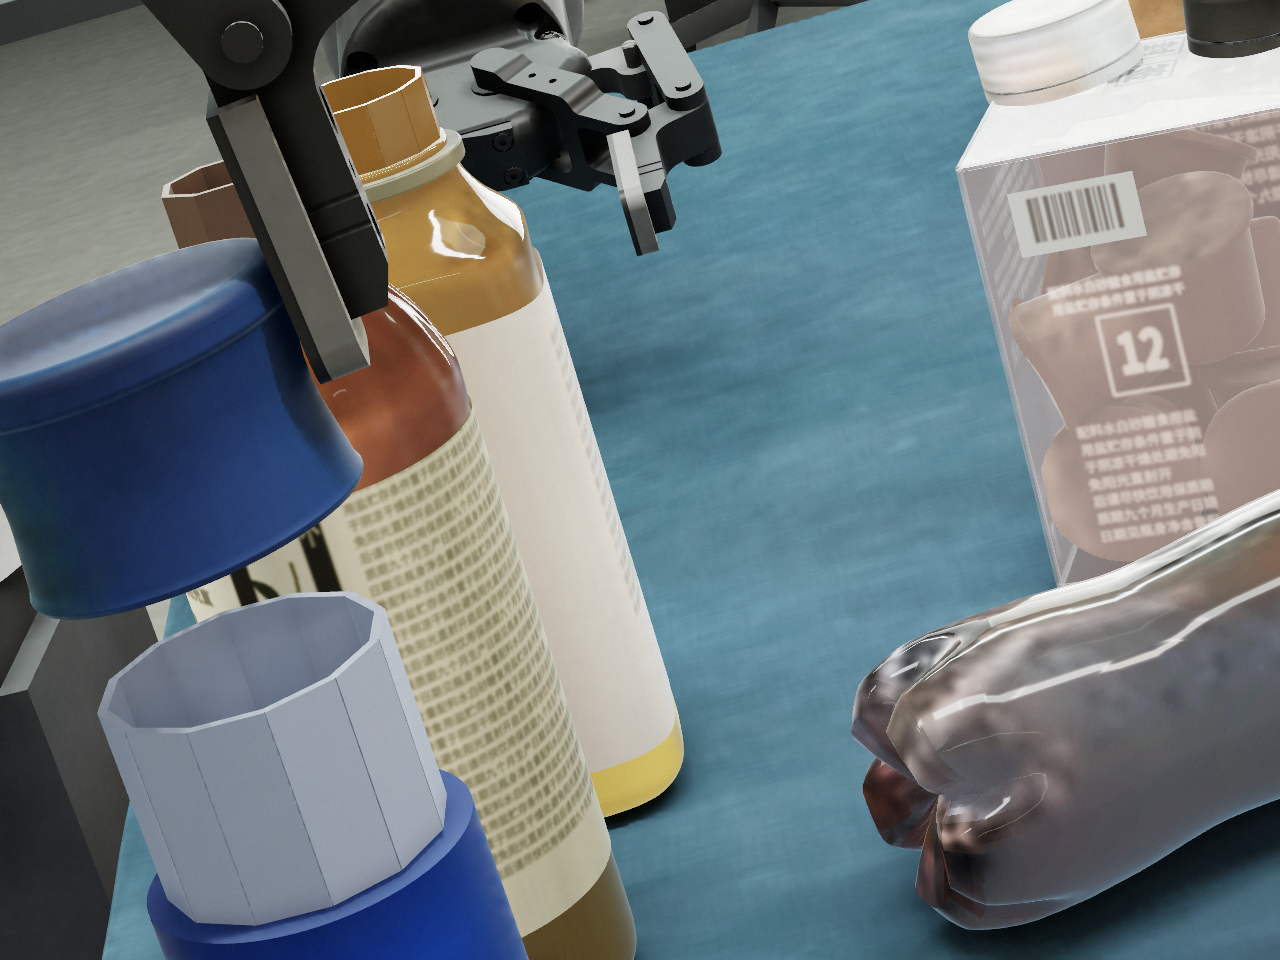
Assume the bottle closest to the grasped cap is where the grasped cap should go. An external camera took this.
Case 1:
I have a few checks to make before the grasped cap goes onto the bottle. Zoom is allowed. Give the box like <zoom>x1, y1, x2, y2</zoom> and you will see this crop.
<zoom>0, 240, 660, 900</zoom>
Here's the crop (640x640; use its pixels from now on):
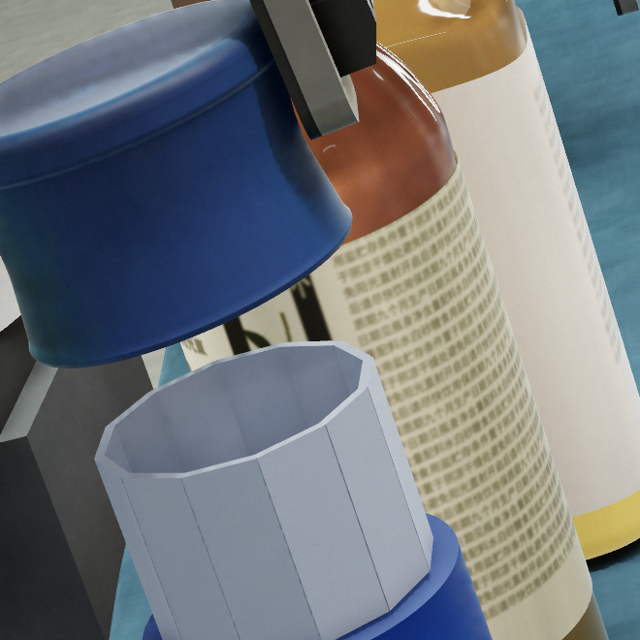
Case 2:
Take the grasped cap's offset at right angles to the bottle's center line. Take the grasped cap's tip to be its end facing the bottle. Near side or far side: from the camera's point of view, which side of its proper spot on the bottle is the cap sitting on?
Far side
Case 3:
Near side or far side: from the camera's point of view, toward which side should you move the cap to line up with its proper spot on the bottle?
Near side
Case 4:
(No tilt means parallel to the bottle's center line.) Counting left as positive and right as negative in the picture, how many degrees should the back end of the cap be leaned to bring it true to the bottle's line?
-4°
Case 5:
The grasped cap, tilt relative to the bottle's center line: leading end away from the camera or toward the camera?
toward
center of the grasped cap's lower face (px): (193, 285)
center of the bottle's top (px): (234, 407)
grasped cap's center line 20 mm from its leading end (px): (134, 152)
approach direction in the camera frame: [0.27, 0.90, 0.35]
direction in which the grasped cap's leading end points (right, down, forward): [0.35, 0.89, 0.30]
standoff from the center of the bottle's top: 17.3 mm
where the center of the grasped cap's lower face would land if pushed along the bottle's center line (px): (233, 398)
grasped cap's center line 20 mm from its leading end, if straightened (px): (145, 150)
